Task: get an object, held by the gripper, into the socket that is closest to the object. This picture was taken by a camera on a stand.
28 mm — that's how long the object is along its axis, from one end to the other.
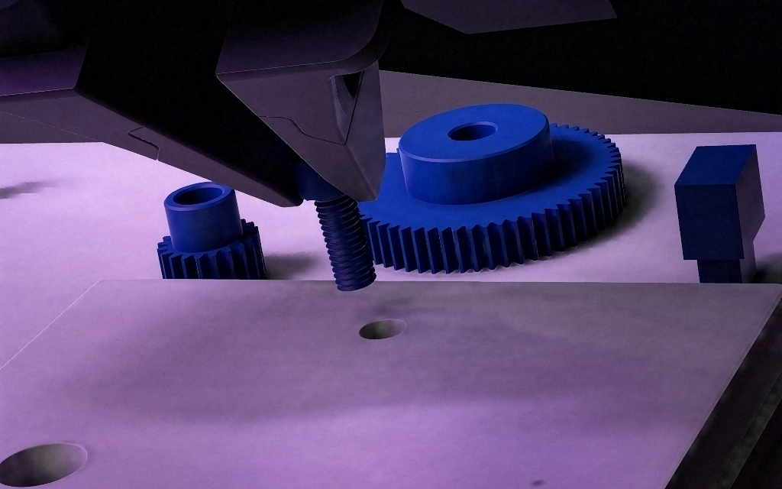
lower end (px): (356, 282)
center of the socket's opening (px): (382, 328)
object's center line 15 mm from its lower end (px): (338, 212)
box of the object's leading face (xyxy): [336, 273, 377, 291]
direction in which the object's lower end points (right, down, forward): [0.23, 0.91, 0.34]
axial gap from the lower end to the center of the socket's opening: 6 mm
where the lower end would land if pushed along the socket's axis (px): (361, 309)

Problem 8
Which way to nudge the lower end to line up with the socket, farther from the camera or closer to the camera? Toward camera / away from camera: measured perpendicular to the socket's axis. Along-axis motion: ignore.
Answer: closer

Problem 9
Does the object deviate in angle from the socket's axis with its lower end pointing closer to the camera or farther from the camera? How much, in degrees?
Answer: 2° closer

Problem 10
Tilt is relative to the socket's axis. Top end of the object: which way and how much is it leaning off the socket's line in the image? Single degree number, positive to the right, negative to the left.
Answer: -4°

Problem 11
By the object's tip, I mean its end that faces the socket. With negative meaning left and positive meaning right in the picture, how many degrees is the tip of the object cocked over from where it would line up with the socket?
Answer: 4°
